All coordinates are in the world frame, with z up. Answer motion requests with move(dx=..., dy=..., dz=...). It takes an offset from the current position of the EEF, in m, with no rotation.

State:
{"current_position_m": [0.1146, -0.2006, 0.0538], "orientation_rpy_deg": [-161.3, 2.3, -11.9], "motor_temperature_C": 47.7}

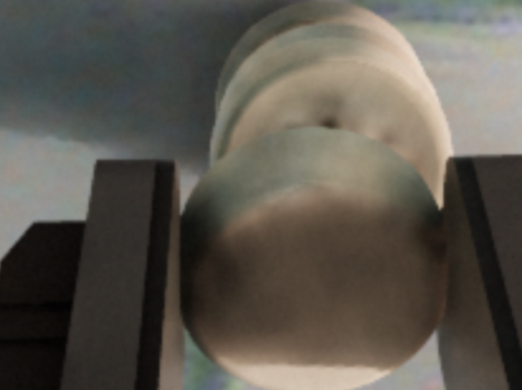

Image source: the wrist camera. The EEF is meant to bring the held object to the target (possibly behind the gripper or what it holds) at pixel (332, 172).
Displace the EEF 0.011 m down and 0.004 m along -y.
move(dx=0.0000, dy=-0.0040, dz=-0.0110)
